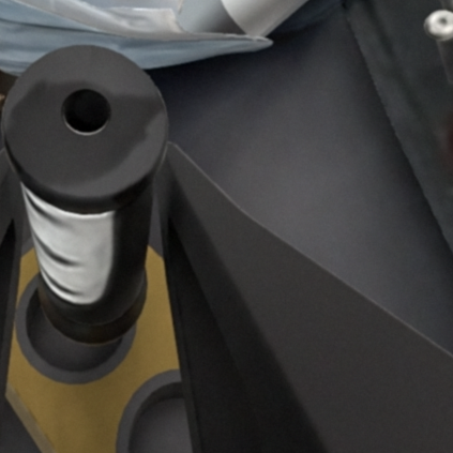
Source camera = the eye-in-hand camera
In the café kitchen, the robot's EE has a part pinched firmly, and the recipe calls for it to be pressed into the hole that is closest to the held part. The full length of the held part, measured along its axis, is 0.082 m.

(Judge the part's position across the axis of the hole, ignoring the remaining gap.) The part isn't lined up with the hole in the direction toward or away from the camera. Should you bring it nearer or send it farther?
Farther

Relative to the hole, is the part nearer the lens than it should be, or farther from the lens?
Nearer

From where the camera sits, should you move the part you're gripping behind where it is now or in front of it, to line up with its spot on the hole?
Behind

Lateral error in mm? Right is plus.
5.1 mm

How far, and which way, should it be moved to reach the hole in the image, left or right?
5.1 mm left

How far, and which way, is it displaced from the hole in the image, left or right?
5.1 mm right

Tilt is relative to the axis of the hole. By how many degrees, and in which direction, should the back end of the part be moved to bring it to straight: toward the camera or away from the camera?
8.1°, away from the camera
